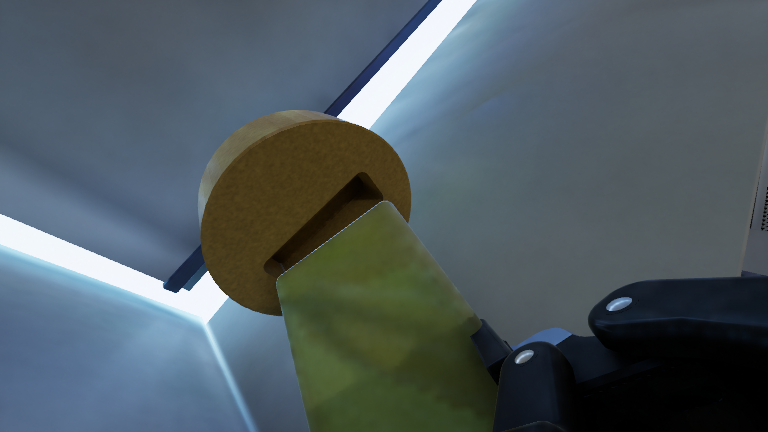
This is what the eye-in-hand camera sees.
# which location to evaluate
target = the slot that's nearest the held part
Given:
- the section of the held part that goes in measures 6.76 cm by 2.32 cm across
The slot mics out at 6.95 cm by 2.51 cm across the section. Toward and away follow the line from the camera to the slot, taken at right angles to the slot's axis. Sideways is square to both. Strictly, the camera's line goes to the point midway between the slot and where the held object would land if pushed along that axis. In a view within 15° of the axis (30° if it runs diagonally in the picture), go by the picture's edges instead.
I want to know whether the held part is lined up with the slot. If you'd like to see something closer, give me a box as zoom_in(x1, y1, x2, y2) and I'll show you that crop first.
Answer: zoom_in(130, 2, 560, 432)
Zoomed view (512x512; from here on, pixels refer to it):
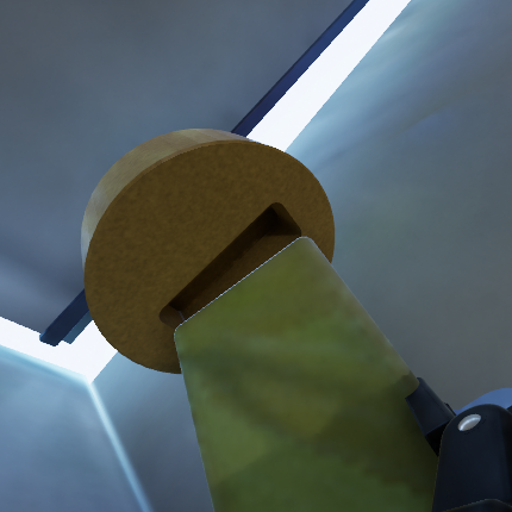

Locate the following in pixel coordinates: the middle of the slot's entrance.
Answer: (236, 272)

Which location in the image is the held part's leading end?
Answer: (250, 291)

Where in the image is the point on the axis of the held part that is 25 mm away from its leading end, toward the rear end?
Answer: (272, 338)

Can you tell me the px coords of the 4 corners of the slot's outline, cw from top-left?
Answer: (153, 317), (277, 197), (304, 234), (196, 342)

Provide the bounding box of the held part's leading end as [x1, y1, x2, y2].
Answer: [171, 231, 321, 343]

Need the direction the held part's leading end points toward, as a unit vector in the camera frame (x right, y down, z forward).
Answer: [-0.44, -0.63, 0.64]

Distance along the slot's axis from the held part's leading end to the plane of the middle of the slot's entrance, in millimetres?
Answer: 10 mm

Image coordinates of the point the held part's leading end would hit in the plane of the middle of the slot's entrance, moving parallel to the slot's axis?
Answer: (240, 279)

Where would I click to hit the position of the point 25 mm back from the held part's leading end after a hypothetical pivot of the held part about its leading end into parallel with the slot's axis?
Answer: (278, 324)

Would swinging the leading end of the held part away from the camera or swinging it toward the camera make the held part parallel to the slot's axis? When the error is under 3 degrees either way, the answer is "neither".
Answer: Away

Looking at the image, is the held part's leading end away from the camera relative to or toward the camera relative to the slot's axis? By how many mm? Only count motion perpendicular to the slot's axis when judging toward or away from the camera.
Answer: 5 mm away

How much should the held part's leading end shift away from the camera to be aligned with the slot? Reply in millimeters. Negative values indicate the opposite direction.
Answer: -5

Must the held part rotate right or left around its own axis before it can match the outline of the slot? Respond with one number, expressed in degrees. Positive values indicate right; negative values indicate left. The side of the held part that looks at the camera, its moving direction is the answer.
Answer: 0

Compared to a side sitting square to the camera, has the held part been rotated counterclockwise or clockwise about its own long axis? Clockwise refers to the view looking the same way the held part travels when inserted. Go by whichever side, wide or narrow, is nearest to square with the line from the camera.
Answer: Counterclockwise

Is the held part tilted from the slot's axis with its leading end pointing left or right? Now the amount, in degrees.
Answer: 11 degrees right

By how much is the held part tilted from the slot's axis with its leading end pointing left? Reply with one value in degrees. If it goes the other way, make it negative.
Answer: -11

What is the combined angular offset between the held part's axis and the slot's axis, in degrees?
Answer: 15
